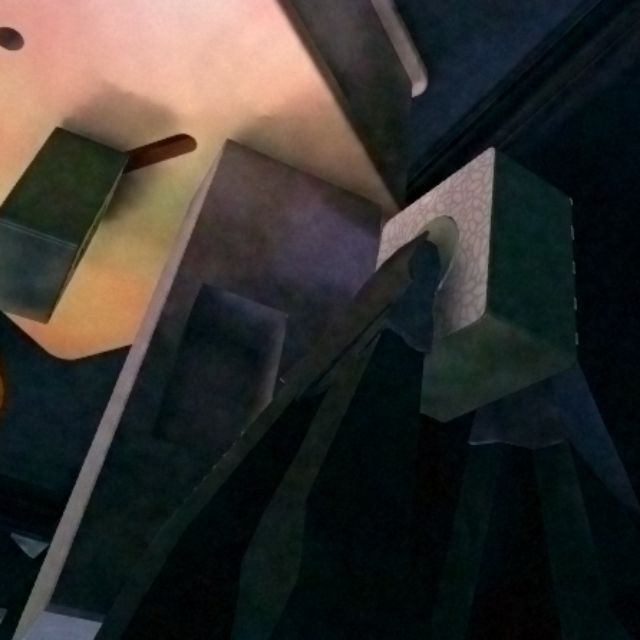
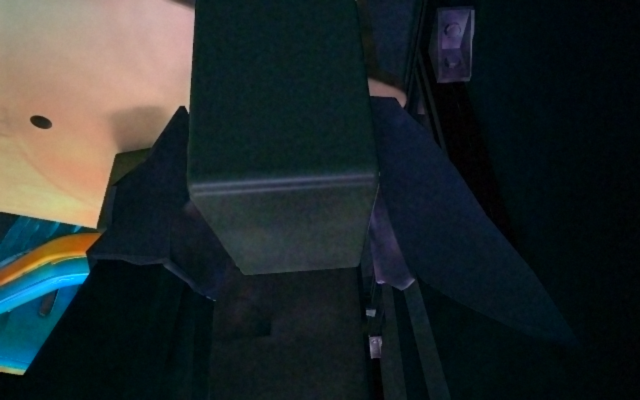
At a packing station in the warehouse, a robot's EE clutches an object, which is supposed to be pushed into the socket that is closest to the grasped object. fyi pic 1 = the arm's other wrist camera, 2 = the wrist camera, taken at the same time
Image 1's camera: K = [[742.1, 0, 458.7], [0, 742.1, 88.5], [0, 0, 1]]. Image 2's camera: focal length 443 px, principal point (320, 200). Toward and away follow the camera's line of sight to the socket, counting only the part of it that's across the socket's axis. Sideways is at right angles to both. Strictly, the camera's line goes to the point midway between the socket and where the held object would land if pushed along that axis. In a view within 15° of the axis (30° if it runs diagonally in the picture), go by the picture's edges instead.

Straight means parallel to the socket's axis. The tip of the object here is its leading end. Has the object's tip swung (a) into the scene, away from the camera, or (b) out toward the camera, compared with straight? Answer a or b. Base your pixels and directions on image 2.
a
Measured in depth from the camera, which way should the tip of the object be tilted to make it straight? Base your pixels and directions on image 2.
Toward the camera
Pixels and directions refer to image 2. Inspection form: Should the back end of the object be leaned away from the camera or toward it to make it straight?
The back end should be leaned 12° away from the camera.
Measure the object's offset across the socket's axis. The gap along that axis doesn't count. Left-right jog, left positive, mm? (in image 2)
22.9 mm
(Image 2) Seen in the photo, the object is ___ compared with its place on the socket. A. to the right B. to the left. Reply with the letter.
A
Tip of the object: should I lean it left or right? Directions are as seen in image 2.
Right.
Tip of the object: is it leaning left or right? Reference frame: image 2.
Left.
